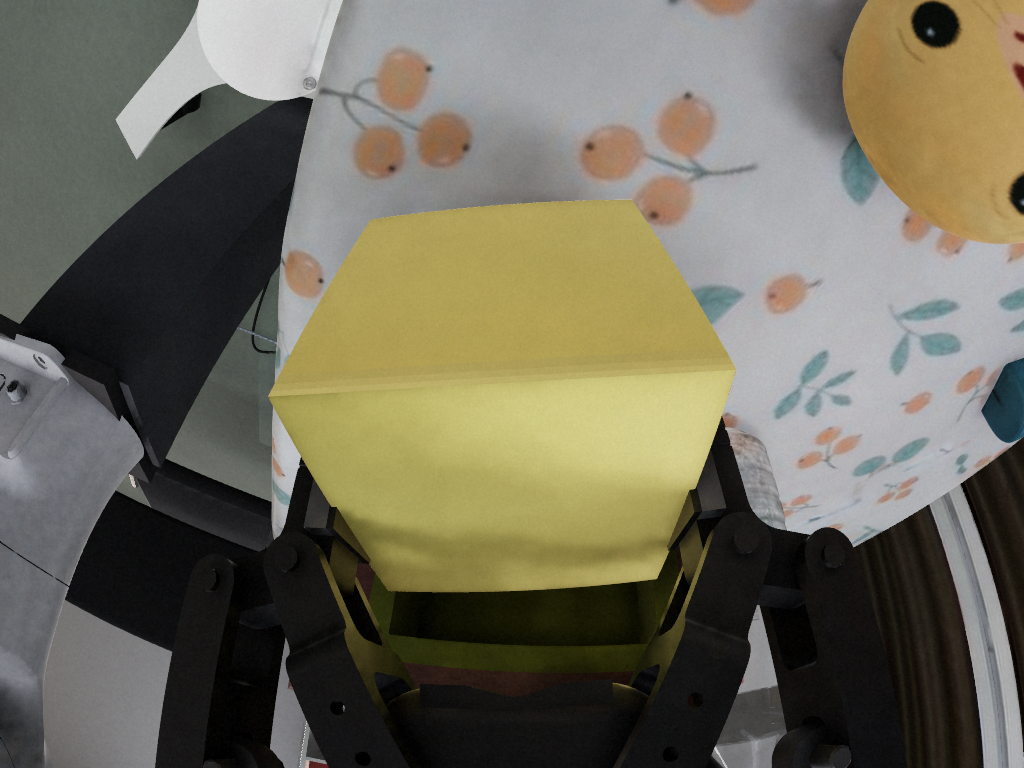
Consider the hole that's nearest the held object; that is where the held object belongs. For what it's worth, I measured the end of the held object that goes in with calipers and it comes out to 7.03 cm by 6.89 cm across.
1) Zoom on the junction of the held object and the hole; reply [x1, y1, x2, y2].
[310, 70, 870, 630]
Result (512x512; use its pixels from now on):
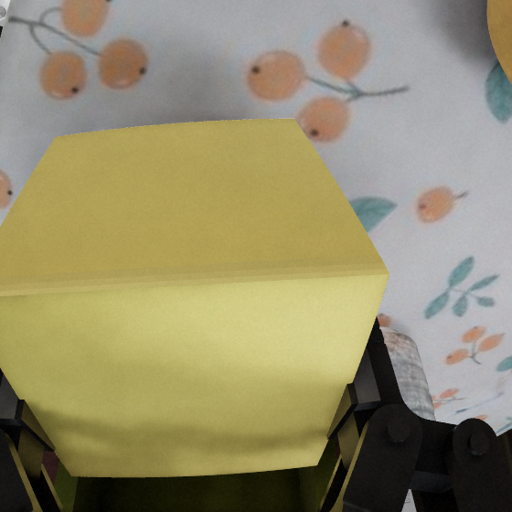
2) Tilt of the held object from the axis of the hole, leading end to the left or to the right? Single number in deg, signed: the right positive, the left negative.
-1
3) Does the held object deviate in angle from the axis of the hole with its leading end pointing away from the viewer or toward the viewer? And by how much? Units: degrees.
6 degrees toward
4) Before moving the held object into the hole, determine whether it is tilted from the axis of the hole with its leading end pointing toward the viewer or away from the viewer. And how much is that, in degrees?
6 degrees toward
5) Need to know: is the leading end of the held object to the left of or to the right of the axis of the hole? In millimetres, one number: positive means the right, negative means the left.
-0.4
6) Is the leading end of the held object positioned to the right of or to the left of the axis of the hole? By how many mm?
0.4 mm left
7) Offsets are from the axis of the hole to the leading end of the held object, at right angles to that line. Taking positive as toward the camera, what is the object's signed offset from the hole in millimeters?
-9.3 mm
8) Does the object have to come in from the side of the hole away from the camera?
Yes
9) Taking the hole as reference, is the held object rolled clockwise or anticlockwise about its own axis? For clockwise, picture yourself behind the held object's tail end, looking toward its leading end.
Anticlockwise
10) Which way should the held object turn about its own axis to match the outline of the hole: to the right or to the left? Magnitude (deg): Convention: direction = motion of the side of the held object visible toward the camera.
4 degrees left
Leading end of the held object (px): (190, 378)
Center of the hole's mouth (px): (197, 417)
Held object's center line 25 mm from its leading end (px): (185, 326)
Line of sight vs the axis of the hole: 24 degrees
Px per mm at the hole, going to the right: 3.0
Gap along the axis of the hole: 10.6 mm
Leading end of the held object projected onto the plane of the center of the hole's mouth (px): (192, 393)
